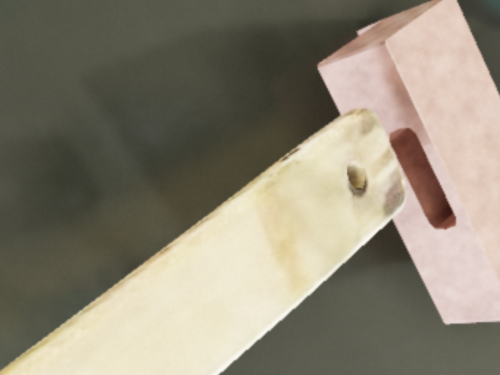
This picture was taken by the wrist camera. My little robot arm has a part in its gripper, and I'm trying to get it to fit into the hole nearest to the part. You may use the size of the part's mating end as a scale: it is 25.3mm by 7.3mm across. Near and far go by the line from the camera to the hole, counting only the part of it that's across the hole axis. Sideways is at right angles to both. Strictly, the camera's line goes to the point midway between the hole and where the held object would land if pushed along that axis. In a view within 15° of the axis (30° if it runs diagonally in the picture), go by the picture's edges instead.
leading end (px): [385, 153]
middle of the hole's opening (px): [422, 179]
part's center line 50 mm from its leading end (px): [259, 253]
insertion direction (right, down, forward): [0.66, -0.53, 0.53]
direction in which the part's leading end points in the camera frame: [0.58, -0.47, 0.67]
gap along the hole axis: 9 mm
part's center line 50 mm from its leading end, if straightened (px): [237, 271]
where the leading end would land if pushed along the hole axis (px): [408, 134]

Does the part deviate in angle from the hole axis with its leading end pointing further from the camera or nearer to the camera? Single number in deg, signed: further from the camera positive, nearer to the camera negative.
10

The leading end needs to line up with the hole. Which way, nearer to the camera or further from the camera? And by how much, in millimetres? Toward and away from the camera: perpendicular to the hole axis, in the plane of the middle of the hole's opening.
further, 6 mm

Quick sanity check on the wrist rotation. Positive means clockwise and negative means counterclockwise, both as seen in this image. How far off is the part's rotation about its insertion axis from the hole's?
3°

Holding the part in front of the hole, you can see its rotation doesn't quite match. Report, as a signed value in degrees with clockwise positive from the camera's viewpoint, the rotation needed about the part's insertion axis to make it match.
-3 degrees
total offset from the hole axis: 12 mm
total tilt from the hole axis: 10°
